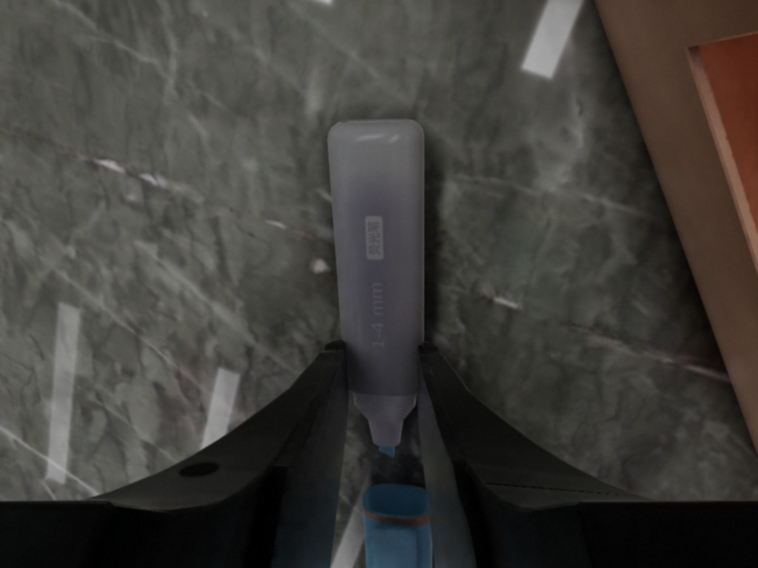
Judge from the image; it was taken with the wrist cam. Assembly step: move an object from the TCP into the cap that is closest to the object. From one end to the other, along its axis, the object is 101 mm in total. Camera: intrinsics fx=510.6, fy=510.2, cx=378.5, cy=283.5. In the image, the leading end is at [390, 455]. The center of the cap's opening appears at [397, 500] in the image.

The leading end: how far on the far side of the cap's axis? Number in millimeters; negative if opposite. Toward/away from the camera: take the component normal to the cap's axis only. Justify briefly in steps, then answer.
Leading end at [390, 455], cap at [397, 500]
Gap along the axis ≈ 20.8 mm
Pushed straight in, it lands at [391, 507]
Its miss has a component of 7.0 px to the near side
Scale that way ≈ 2.23 px/mm
Offset = 7.0 / 2.23 = 3.1 mm
Answer: -3.1

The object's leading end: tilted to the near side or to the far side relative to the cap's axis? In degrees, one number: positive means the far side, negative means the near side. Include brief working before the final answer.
Leading end at [390, 455]
50 mm back along its center line: [385, 314]
If it were straight, that would be at [384, 309]
The difference has a component of 4.2 px to the near side
At about 1.39 px/mm, that's 4.2 / 1.39 = 3.0 mm
Its tail end leans asin(3.0 / 50) = 3° that way, so its leading end points to the far side
Answer: 3

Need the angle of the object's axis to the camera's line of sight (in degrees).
48°

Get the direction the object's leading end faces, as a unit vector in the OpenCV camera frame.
[0.03, 0.92, 0.39]

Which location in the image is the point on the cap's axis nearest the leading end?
[395, 448]
